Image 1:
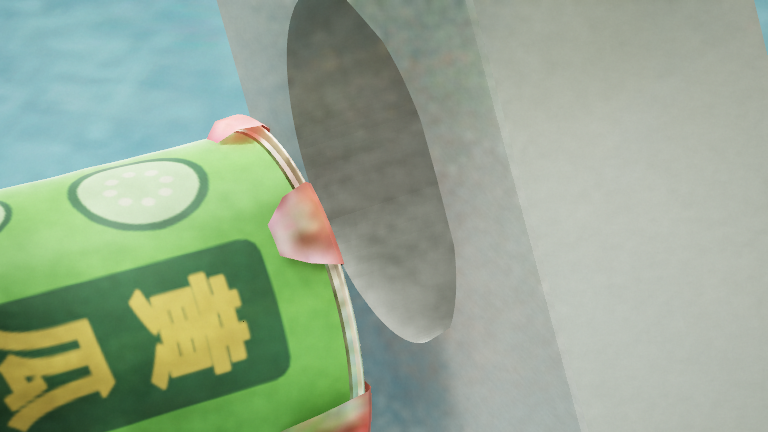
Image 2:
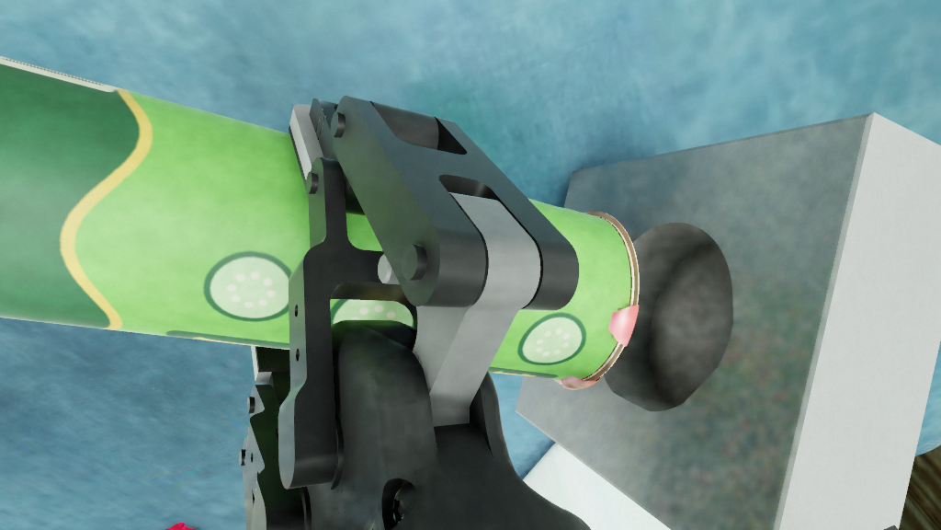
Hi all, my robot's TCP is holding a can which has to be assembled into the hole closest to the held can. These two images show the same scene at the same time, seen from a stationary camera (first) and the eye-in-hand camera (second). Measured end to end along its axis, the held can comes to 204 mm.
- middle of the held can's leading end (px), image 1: (288, 300)
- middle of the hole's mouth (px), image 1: (365, 169)
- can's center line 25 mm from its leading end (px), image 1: (160, 337)
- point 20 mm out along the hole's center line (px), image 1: (267, 200)
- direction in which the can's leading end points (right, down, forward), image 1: [0.89, -0.24, 0.39]
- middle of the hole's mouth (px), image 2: (654, 315)
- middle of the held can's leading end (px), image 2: (577, 300)
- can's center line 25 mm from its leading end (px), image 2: (522, 290)
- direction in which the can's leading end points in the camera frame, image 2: [0.90, 0.18, 0.40]
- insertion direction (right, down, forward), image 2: [0.91, 0.23, 0.35]
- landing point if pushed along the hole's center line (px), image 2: (623, 311)
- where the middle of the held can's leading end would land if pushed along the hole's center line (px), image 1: (393, 263)
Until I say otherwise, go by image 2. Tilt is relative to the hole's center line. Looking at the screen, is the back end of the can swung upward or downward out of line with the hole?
downward
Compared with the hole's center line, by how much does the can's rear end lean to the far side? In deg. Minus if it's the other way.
-3
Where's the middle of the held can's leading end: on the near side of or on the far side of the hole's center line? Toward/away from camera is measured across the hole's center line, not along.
far side
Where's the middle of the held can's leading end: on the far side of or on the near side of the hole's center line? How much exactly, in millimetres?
18.6 mm to the far side
